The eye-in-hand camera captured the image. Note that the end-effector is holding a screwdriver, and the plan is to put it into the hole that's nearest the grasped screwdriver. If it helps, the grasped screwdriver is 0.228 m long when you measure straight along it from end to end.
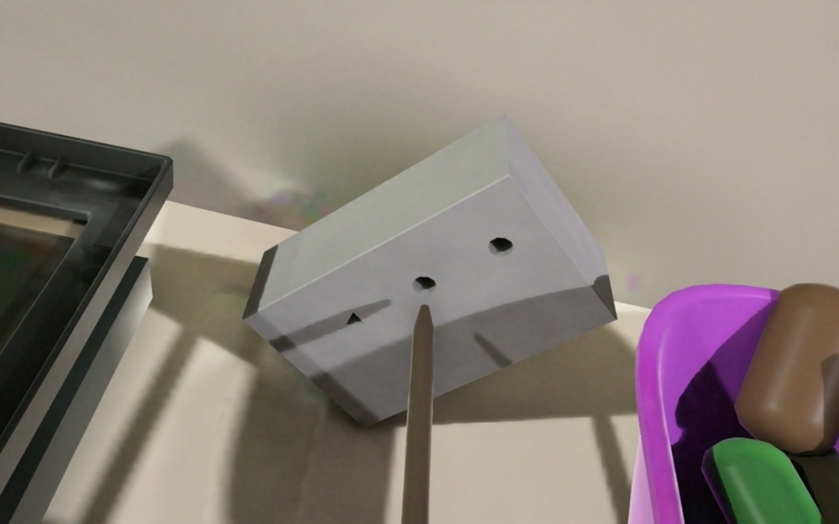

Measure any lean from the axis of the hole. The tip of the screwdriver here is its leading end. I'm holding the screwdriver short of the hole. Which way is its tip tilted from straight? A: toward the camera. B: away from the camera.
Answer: B
